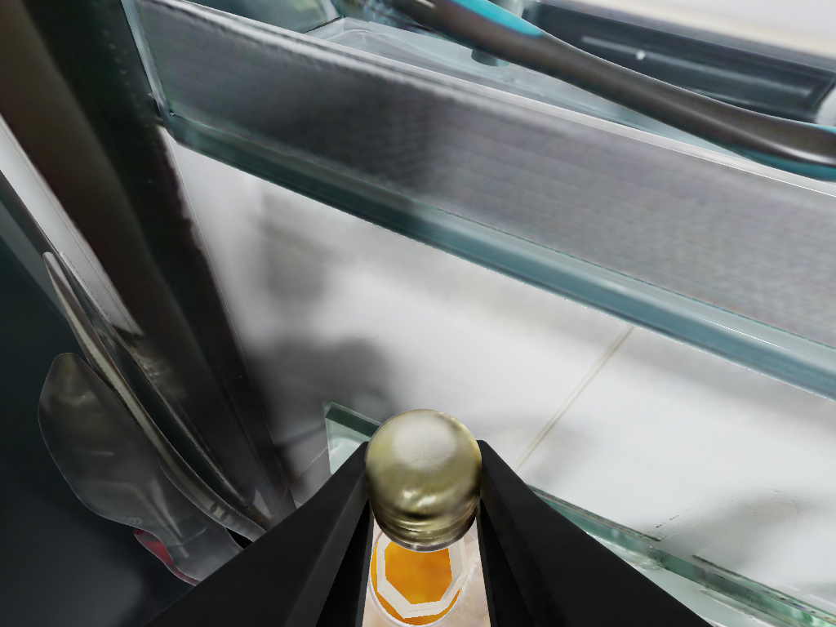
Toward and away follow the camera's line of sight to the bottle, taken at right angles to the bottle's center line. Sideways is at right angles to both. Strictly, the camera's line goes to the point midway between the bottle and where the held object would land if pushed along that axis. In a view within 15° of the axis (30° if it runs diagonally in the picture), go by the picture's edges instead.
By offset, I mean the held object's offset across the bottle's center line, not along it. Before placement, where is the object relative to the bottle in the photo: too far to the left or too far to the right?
It's too far to the left.

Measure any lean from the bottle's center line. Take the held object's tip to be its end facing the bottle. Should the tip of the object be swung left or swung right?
It should be swung left.

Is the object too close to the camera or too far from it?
Too far
